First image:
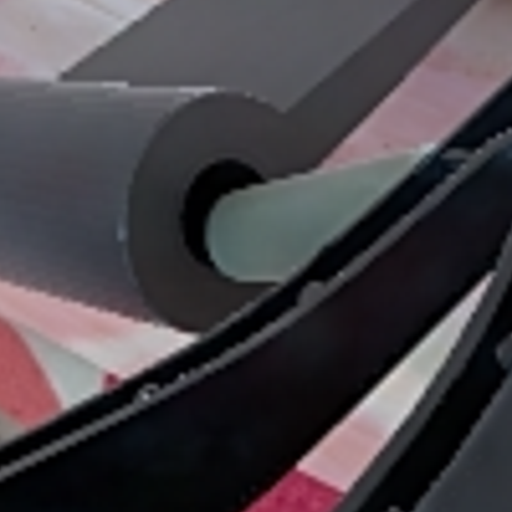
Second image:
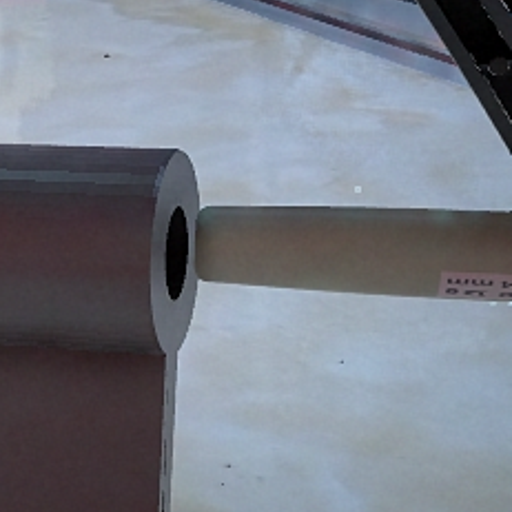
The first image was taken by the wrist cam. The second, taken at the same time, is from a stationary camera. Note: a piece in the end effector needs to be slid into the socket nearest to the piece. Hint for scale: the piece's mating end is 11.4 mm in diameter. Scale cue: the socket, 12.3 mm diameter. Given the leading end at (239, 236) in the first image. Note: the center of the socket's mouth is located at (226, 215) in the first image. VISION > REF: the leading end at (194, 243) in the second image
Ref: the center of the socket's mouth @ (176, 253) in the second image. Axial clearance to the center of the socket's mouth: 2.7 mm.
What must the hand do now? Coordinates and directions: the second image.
Tilt the piece's back end 13° towards the camera, pivoting on its leading end. Shift the piece 1.4 mm down in the image and 1.5 mm away from the camera. Then push it straight in.
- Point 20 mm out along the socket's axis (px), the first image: (356, 234)
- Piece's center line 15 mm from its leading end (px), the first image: (321, 225)
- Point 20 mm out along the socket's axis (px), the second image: (331, 261)
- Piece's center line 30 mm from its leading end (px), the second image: (433, 253)
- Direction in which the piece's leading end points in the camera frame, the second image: [-0.99, -0.05, 0.14]
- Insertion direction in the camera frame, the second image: [-0.93, -0.05, 0.36]
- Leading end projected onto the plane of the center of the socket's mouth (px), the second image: (174, 242)
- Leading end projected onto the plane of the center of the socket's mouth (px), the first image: (223, 234)
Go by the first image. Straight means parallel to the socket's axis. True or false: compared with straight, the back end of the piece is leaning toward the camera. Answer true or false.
true
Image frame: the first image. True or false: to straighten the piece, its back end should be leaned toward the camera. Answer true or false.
false
